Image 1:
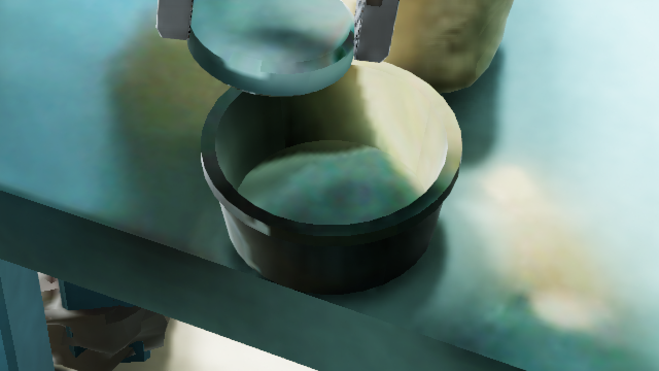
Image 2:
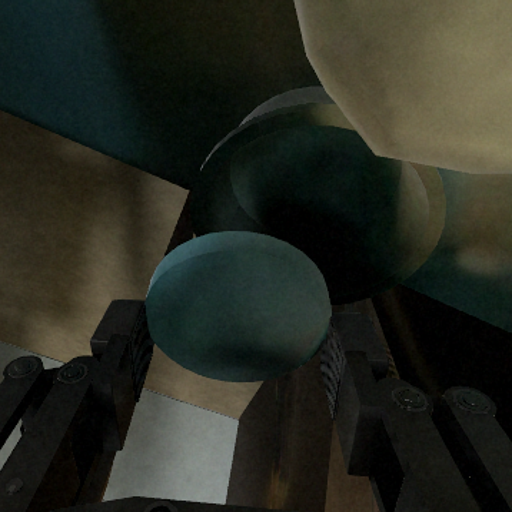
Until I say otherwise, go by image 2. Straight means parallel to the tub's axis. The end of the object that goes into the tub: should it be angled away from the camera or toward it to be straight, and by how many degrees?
Toward the camera, 4.9°
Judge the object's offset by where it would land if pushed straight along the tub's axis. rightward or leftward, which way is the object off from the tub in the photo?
leftward
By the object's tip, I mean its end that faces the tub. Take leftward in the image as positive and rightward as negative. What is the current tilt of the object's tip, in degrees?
7.2°
